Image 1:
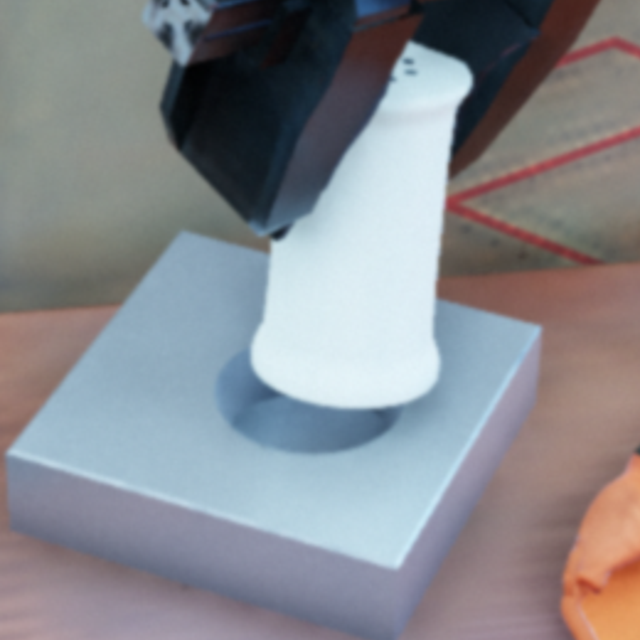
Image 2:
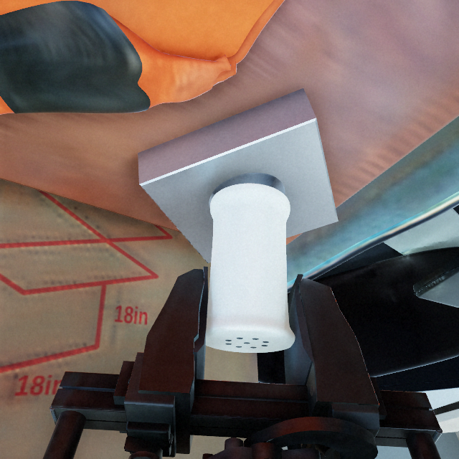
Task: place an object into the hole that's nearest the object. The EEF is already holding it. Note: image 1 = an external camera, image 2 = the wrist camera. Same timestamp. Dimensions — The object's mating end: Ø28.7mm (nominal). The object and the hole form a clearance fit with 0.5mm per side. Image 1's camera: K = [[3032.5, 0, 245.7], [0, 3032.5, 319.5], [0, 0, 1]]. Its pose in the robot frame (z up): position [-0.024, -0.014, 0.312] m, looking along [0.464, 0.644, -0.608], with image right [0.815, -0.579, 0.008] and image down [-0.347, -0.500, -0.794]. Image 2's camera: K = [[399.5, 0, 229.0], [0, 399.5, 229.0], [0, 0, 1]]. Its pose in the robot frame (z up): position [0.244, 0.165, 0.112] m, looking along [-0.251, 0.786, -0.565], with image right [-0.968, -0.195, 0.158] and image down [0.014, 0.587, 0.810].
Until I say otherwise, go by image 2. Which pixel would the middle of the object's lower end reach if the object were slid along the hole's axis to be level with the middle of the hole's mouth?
(246,189)

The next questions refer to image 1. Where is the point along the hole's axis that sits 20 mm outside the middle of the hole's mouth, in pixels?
(313,289)

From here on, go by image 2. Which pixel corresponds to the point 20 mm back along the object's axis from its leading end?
(248,255)

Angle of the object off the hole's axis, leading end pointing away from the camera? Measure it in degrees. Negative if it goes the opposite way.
-4

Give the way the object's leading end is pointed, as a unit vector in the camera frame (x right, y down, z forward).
[0.04, -0.88, 0.48]

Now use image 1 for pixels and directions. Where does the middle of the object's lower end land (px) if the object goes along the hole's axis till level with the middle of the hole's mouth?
(342,408)

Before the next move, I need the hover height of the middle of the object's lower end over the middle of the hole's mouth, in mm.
8 mm

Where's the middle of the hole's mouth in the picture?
(310,392)

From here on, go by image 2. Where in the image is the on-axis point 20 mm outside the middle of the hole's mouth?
(257,242)

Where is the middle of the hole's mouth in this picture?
(247,199)

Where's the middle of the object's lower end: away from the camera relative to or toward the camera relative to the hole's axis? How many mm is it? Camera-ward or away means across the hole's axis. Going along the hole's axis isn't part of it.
Toward, 6 mm

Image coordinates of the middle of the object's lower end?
(249,205)

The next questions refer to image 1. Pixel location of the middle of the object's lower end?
(344,369)

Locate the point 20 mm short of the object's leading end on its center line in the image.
(355,249)

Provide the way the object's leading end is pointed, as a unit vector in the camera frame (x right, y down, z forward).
[-0.07, 0.91, 0.42]
